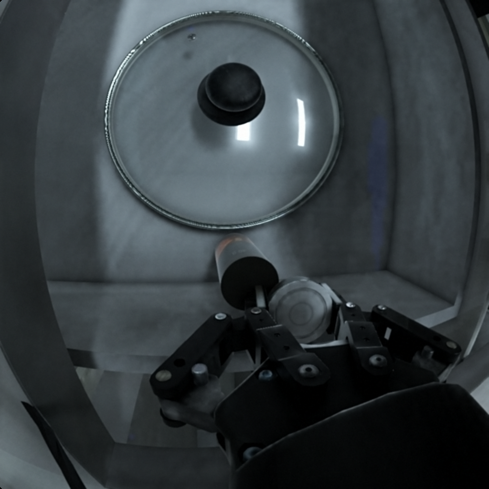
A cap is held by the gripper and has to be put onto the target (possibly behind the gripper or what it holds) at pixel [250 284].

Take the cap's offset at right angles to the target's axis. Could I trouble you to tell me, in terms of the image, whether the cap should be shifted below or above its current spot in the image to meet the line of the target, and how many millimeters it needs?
Above, 8.8 mm
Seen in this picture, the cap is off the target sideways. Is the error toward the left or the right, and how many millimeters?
Toward the right, 25.5 mm
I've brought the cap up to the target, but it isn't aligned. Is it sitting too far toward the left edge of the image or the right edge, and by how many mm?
The right edge, 25.5 mm
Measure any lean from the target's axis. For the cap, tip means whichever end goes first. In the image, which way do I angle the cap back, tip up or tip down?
Tip up
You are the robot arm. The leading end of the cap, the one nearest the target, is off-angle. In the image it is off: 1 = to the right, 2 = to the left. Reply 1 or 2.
1
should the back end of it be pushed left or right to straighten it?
right
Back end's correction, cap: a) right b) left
a
